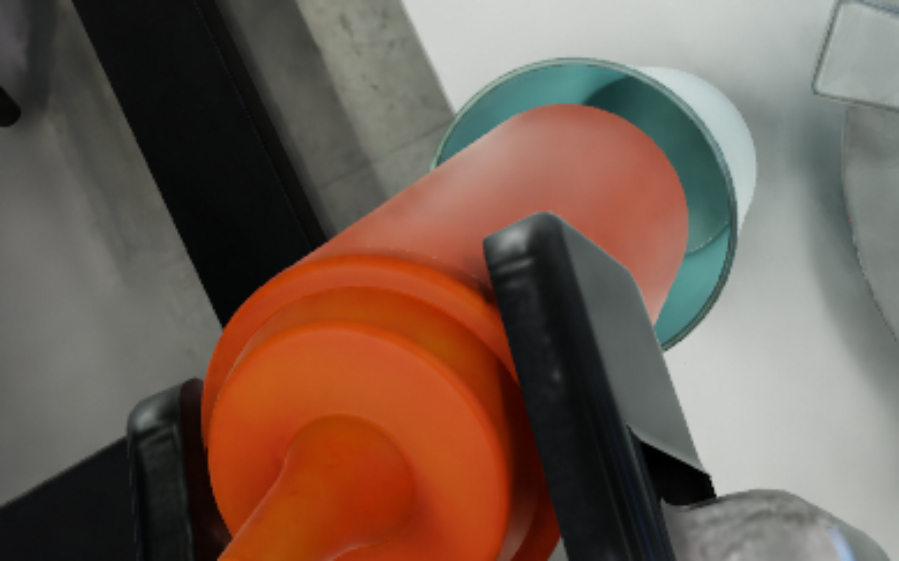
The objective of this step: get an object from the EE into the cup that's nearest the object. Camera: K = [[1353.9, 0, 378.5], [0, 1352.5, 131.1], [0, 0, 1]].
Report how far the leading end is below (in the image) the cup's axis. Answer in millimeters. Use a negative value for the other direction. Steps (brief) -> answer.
Leading end at (570, 217), cup at (574, 216)
Gap along the axis ≈ 3.1 mm
Pushed straight in, it lands at (575, 214)
Its miss has a component of 2.3 px up in the image
Scale that way ≈ 6.68 px/mm
Offset = 2.3 / 6.68 = 0.3 mm
Answer: -0.3
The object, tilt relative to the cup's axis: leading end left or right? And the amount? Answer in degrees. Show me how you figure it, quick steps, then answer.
Leading end at (570, 217)
50 mm back along its center line: (480, 324)
If it were straight, that would be at (467, 283)
The difference has a component of 12.6 px right
At about 8.61 px/mm, that's 12.6 / 8.61 = 1.5 mm
Its tail end leans asin(1.5 / 50) = 2° that way, so its leading end points left
Answer: left, 2°
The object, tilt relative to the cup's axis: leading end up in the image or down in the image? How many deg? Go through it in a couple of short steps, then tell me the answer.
Leading end at (570, 217)
50 mm back along its center line: (480, 324)
If it were straight, that would be at (467, 283)
The difference has a component of 40.7 px down in the image
At about 8.8 px/mm, that's 40.7 / 8.8 = 4.6 mm
Its tail end leans asin(4.6 / 50) = 5° that way, so its leading end points up in the image
Answer: up, 5°
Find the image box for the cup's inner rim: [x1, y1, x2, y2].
[430, 65, 729, 366]
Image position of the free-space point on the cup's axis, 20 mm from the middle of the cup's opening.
(540, 238)
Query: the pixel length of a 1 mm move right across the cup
6.7
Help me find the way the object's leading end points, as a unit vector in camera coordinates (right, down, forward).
[0.33, -0.18, 0.93]
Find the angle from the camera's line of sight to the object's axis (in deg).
18°
